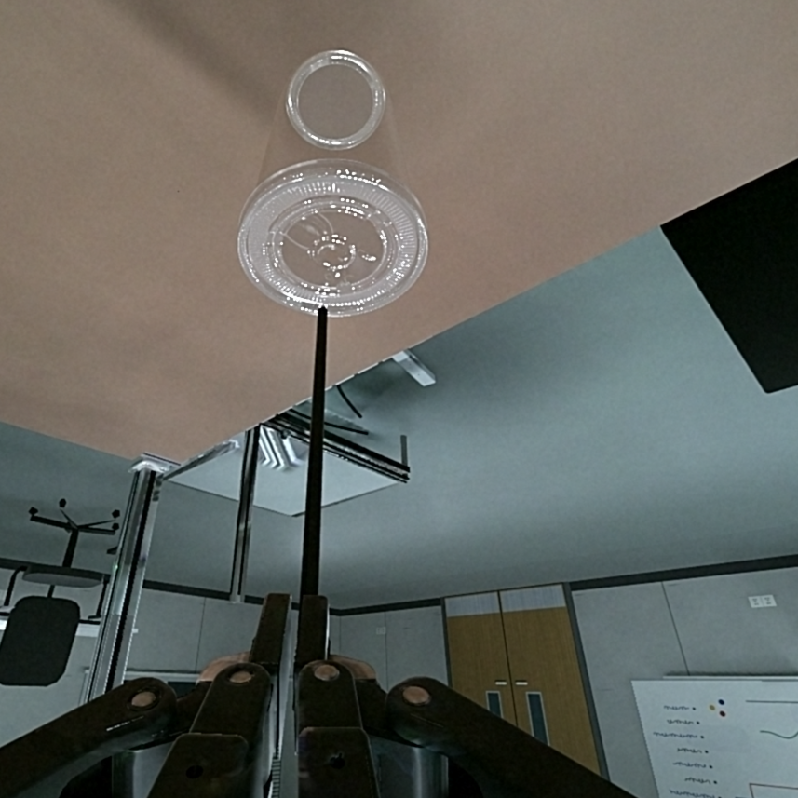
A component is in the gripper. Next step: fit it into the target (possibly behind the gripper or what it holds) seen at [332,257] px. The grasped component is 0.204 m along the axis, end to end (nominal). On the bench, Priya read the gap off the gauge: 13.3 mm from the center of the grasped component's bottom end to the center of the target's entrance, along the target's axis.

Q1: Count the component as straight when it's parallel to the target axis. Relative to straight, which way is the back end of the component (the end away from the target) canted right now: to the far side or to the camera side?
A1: Camera side

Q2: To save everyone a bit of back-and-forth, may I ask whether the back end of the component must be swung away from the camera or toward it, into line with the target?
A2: Away

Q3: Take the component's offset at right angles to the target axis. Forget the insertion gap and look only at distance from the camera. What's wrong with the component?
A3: Too far from the camera.

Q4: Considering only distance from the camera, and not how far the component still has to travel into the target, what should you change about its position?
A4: Move it closer to the camera

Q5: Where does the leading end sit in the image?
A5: (322, 311)

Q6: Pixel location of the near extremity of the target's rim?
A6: (334, 183)

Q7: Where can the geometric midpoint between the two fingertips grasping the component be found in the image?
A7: (302, 634)

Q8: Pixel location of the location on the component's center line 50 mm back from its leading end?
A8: (320, 362)

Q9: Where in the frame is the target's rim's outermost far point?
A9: (330, 312)

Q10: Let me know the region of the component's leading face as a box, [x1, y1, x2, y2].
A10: [317, 306, 327, 315]

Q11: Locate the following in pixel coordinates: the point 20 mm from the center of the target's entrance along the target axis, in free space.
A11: (331, 286)

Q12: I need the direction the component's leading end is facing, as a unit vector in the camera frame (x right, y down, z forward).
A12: [0.02, -0.63, 0.78]

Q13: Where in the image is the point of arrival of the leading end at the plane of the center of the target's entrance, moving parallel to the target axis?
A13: (323, 293)

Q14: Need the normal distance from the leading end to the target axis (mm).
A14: 29 mm
